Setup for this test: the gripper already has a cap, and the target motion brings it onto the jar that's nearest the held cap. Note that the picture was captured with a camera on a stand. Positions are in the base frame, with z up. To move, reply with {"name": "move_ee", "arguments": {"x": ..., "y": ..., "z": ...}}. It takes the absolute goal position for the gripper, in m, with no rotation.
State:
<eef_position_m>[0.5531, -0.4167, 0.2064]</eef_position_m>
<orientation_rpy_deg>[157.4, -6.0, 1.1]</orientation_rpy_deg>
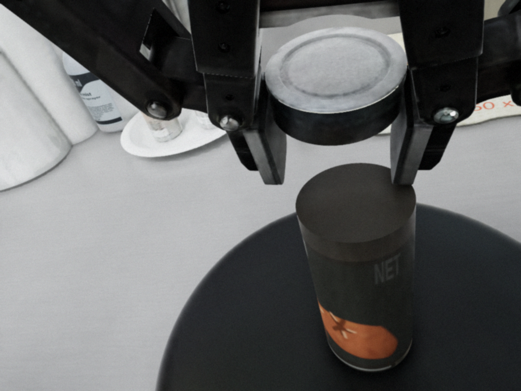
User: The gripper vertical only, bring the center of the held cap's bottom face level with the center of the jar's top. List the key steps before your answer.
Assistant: Now at [0.5531, -0.4167, 0.2064]
Move by [0.0000, 0.0000, -0.0321]
x: 0.5531 + 0.0000 = 0.5531
y: -0.4167 + 0.0000 = -0.4167
z: 0.2064 - 0.0321 = 0.1743
=> {"name": "move_ee", "arguments": {"x": 0.5531, "y": -0.4167, "z": 0.1743}}
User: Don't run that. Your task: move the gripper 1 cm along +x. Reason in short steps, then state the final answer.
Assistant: Now at [0.5531, -0.4167, 0.2064]
Move by [0.0100, 0.0000, 0.0000]
x: 0.5531 + 0.0100 = 0.5631
y: -0.4167 + 0.0000 = -0.4167
z: 0.2064 + 0.0000 = 0.2064
=> {"name": "move_ee", "arguments": {"x": 0.5631, "y": -0.4167, "z": 0.2064}}
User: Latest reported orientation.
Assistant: [157.4, -6.0, 1.1]
